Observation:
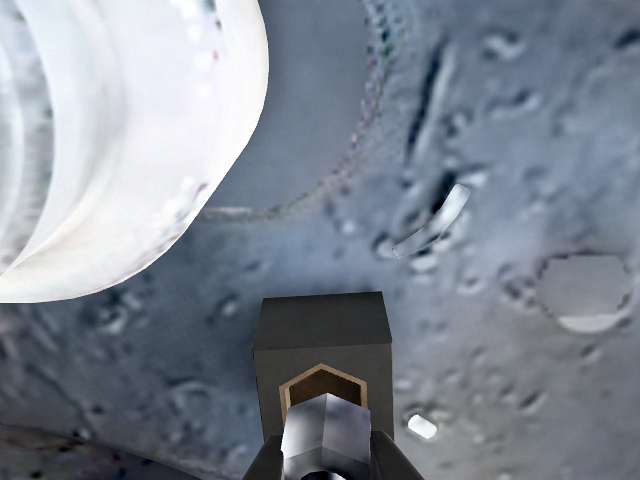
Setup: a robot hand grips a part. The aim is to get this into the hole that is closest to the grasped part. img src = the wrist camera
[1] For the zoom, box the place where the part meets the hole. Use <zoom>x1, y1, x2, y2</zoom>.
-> <zoom>180, 190, 470, 480</zoom>
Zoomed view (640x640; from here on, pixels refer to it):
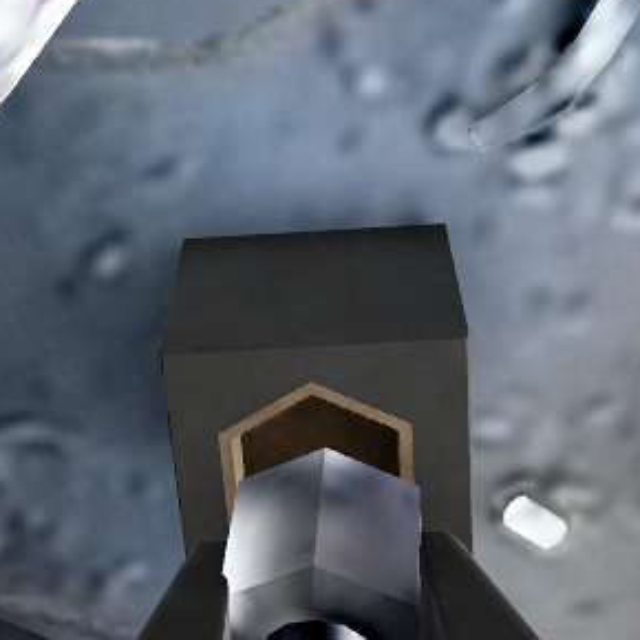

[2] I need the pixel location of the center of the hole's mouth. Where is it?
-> (318, 475)

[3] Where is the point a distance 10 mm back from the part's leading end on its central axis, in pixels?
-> (321, 626)

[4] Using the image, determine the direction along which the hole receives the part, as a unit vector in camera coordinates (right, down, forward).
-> [0.01, -0.35, 0.94]

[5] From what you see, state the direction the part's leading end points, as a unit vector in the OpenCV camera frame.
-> [0.09, -0.55, 0.83]

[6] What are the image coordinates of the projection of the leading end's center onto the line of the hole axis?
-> (318, 594)

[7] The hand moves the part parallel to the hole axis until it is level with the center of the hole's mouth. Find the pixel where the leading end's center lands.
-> (329, 405)

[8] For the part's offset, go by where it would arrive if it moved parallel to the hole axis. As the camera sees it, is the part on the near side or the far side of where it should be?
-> the near side

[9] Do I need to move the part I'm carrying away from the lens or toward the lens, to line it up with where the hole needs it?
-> I need to move it away from the lens.

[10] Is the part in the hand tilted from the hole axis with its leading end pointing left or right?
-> Right

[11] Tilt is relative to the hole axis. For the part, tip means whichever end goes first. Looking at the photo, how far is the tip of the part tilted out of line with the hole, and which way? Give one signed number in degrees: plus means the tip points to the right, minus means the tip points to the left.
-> 5°

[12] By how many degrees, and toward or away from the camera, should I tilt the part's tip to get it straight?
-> 13 degrees, away from the camera.

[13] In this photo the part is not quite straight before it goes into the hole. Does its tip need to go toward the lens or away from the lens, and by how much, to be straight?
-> Away from the lens, 13°

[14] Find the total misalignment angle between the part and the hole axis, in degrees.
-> 14°
